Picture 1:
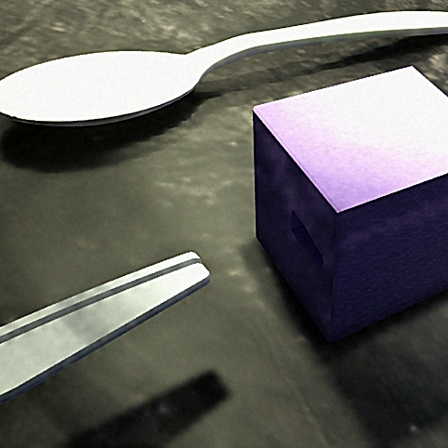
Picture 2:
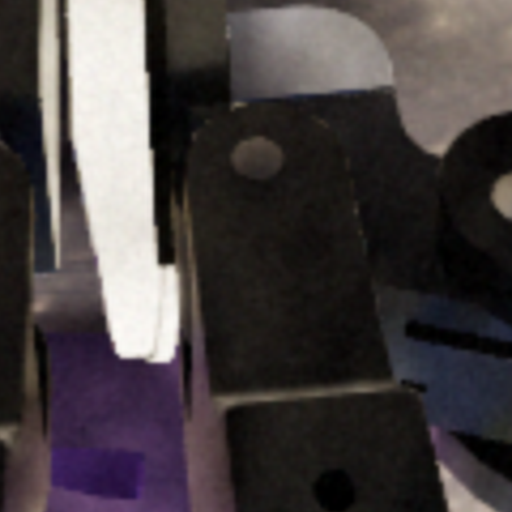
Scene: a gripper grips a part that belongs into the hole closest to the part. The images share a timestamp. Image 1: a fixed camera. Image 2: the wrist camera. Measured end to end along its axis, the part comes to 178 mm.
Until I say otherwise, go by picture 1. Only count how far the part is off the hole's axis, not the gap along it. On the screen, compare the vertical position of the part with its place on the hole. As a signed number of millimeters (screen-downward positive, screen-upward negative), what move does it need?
+2 mm
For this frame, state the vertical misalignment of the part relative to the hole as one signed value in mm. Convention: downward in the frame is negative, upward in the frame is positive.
+2 mm
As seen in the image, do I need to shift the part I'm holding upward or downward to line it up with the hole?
downward
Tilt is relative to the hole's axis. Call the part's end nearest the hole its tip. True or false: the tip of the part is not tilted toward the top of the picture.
False
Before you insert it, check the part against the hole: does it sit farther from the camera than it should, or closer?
Farther
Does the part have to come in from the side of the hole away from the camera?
Yes
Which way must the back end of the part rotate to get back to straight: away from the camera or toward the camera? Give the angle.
Away from the camera, 6°
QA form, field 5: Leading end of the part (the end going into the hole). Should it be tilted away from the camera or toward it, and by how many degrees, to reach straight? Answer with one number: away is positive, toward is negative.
-6°
